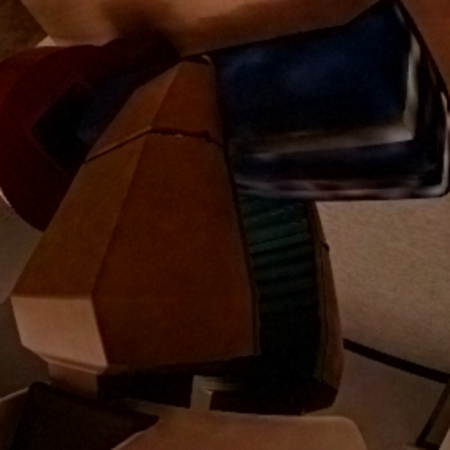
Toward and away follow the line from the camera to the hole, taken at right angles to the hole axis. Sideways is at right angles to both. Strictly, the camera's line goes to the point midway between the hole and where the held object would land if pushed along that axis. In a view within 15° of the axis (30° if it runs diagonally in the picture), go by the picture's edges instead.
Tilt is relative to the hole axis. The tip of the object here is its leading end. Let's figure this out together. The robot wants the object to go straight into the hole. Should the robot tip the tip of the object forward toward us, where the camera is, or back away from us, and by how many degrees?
Forward toward us, 6 degrees.
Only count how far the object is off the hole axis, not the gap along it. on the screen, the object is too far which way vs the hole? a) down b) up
b
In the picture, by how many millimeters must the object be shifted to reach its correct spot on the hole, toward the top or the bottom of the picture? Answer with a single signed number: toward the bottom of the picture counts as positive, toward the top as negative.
+9.4 mm
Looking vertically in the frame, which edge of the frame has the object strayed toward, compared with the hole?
The top edge
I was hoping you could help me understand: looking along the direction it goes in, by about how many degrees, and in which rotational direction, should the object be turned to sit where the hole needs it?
9° clockwise
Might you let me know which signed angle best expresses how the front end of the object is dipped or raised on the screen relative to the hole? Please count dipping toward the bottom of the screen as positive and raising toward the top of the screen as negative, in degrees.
+12°
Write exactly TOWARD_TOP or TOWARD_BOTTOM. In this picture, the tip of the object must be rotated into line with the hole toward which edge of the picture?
TOWARD_TOP
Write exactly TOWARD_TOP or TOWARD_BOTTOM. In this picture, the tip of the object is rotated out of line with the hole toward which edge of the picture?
TOWARD_BOTTOM
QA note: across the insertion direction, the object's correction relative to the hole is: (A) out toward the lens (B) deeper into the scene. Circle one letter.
A
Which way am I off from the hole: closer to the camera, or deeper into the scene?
Deeper into the scene.
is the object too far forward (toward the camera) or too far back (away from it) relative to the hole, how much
too far back, 11.7 mm
